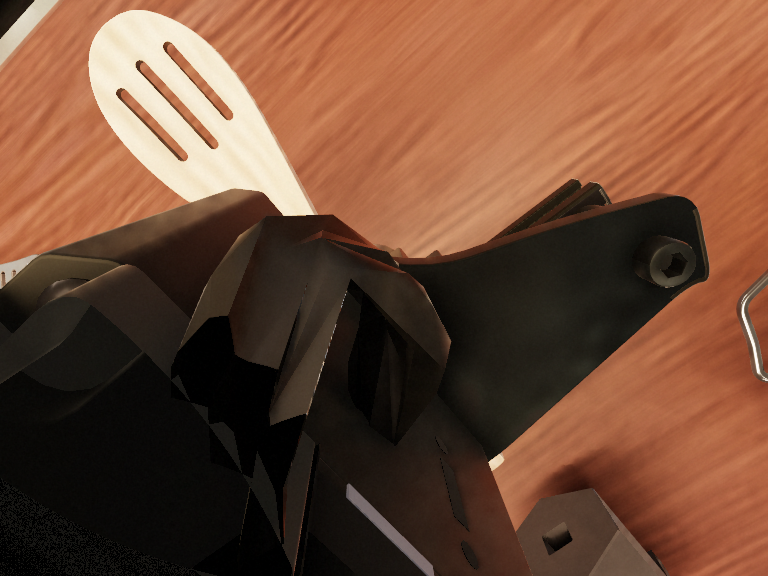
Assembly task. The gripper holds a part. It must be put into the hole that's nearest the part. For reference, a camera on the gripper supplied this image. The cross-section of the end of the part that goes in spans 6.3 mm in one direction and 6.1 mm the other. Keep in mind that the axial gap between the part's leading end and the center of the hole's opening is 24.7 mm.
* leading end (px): x=494, y=461
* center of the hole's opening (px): x=556, y=538
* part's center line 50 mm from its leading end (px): x=381, y=335
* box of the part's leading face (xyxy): [483, 448, 506, 474]
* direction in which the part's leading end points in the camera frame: [0.64, 0.74, 0.21]
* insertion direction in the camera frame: [0.64, 0.76, 0.08]
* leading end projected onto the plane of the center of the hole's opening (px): x=548, y=524
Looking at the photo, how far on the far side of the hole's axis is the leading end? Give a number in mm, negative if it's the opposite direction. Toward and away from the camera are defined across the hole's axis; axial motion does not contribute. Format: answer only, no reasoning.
6.3
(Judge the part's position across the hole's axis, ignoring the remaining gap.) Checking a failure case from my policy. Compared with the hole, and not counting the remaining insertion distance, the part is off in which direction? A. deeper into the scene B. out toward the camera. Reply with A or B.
A
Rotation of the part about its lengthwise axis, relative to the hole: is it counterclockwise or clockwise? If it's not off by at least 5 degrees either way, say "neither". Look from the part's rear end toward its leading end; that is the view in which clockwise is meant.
neither
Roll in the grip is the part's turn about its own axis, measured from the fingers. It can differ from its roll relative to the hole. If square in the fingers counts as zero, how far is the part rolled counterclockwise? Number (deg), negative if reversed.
1
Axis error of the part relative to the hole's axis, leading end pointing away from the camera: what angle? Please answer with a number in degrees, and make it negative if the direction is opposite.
8
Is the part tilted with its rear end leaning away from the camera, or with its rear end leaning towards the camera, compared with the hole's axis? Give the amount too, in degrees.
towards, 8 degrees
